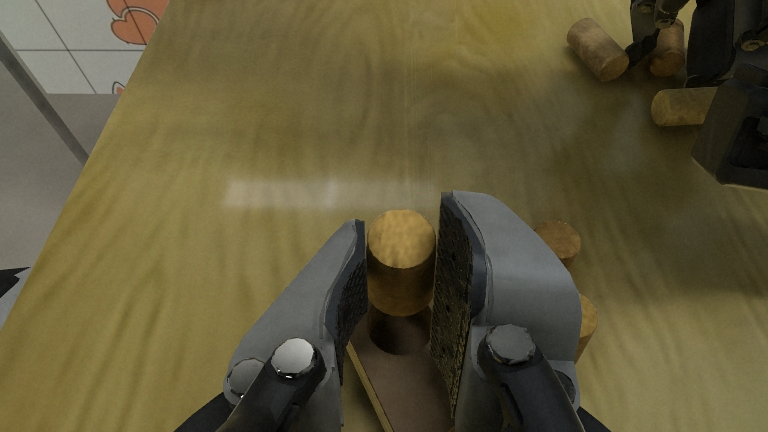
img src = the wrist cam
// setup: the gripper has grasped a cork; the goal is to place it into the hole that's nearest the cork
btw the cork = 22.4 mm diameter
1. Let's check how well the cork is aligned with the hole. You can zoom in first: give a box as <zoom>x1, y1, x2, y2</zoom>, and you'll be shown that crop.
<zoom>290, 170, 520, 400</zoom>
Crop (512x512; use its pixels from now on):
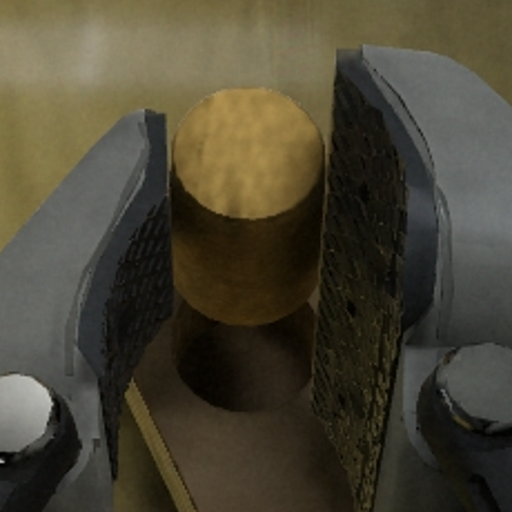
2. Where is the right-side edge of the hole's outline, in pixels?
[322, 340]
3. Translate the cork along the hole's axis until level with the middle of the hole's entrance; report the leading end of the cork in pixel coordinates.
[244, 316]
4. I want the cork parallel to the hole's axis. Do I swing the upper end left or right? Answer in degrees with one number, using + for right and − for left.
0
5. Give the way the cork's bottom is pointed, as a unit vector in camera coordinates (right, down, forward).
[0.02, 0.50, 0.86]
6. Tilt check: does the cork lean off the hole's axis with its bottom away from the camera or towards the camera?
Away
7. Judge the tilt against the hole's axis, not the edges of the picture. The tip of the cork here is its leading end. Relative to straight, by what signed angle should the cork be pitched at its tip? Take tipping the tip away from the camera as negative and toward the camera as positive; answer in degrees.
+6°
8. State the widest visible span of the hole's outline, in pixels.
152 px
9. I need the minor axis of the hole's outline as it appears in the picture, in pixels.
142 px
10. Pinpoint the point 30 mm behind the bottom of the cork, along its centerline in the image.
[248, 151]
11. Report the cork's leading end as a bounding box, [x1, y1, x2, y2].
[165, 177, 325, 327]
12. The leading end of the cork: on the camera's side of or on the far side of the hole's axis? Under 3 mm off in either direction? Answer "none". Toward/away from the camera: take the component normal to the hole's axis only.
Far side
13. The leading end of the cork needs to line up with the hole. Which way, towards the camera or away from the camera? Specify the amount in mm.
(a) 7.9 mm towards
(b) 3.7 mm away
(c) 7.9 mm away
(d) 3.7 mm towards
d
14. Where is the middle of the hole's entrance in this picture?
[245, 338]
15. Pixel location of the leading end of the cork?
[245, 250]
